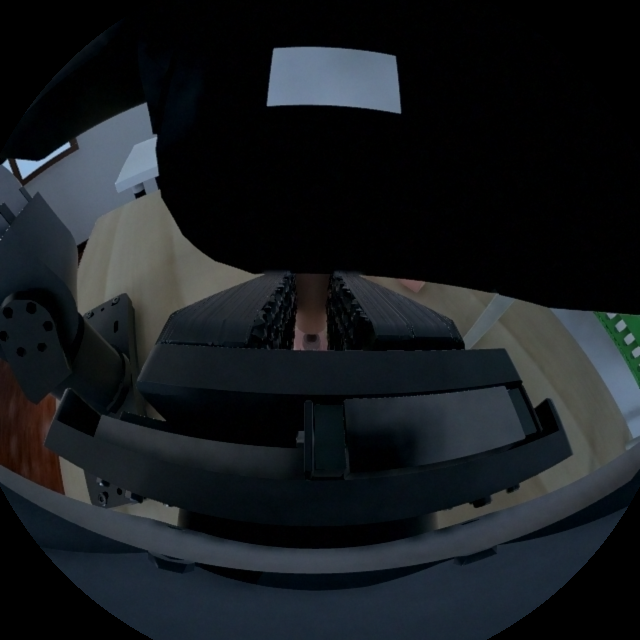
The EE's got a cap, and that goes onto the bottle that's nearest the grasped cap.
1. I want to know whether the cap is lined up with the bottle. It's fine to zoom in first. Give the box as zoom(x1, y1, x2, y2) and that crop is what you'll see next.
zoom(240, 230, 370, 360)
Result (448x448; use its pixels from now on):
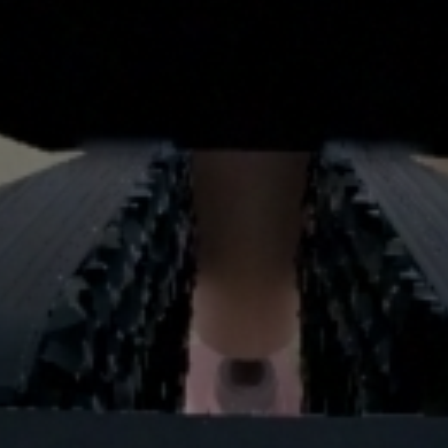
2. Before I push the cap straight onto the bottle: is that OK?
Not yet. Move the cap 2.4 mm away from the camera. Then guide it straight on.
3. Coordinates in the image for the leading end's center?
[246, 312]
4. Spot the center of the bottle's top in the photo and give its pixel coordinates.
[246, 371]
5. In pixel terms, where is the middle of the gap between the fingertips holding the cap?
[250, 144]
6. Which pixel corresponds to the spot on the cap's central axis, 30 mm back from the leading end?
[248, 174]
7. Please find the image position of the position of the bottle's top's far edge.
[247, 347]
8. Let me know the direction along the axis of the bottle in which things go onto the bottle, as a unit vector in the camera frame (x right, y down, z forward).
[-0.05, 0.60, 0.80]
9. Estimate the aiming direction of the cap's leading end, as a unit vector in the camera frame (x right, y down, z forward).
[-0.04, 0.58, 0.81]
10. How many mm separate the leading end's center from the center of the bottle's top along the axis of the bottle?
20.6 mm
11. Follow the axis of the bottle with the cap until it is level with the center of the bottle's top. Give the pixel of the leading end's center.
[243, 383]
